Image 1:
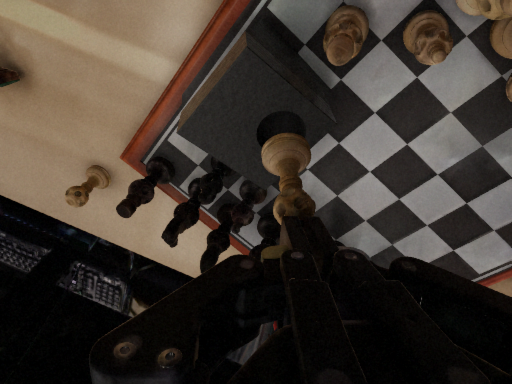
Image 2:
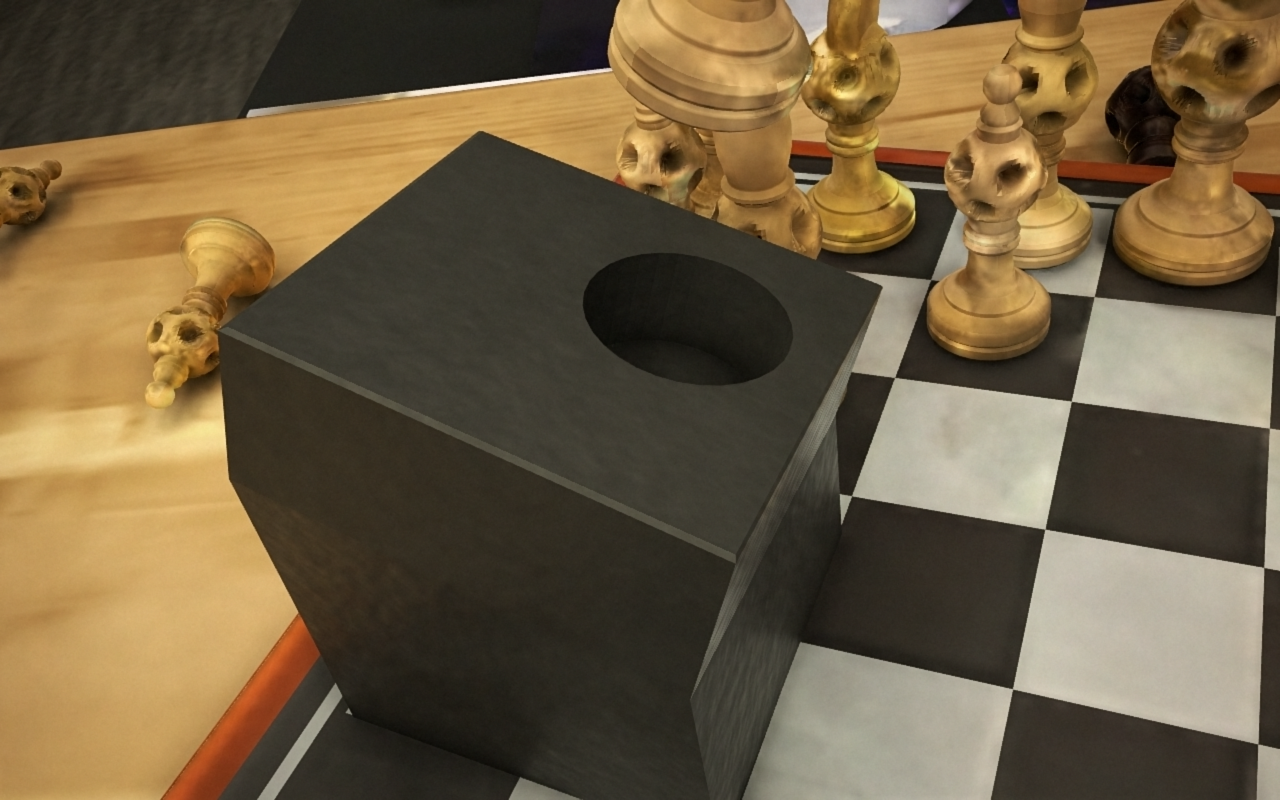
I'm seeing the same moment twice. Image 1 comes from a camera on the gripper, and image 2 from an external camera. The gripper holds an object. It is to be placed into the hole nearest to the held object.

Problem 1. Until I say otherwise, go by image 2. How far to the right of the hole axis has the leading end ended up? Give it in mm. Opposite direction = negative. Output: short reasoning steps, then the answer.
Leading end at (702, 72), hole at (688, 314)
Gap along the axis ≈ 36.5 mm
Pushed straight in, it lands at (657, 277)
Its miss has a component of 38.4 px to the left
Scale that way ≈ 6.21 px/mm
Offset = 38.4 / 6.21 = 6.2 mm
=> -6.2
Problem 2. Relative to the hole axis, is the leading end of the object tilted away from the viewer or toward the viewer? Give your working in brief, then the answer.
If it were straight, the object would be seen about 65° from end-on
It's seen about 57° from end-on
Its rear end leans 65 - 57 = 8° toward the viewer, so its leading end points away from the viewer
=> Away
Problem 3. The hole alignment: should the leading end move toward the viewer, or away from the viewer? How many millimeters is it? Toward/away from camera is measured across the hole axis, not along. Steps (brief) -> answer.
Image 2: leading end at (702, 72), hole at (688, 314)
Image 1: leading end at (285, 150), hole at (281, 133)
Let g be the gap along the axis, d the offset away from image 2's camera, and s the offset to the right in image 2
s ≈ -6.2 mm
In image 2 it looks 34.3 mm out along the axis: 0.81 g + 0.59 d + 0.01 s = 34.3
In image 1 it looks 10.1 mm out along the axis: 0.52 g - 0.67 d + 0.54 s = 10.1
Solving: g = 36.4 mm, d = 8.2 mm
=> Toward, 8.2 mm
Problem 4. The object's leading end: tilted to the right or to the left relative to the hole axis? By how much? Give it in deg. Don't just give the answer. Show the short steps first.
Leading end at (702, 72)
10 mm back along its center line: (720, 12)
If it were straight, that would be at (717, 6)
The difference has a component of 4.2 px to the right
At about 7.23 px/mm, that's 4.2 / 7.23 = 0.6 mm
Its rear end leans asin(0.6 / 10) = 3° that way, so its leading end points to the left
=> Left, 3 degrees
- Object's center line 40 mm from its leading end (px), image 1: (293, 203)
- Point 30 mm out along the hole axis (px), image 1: (286, 158)
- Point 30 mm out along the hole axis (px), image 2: (729, 148)
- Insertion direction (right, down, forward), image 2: [-0.17, 0.74, 0.65]
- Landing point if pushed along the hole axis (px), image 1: (278, 120)
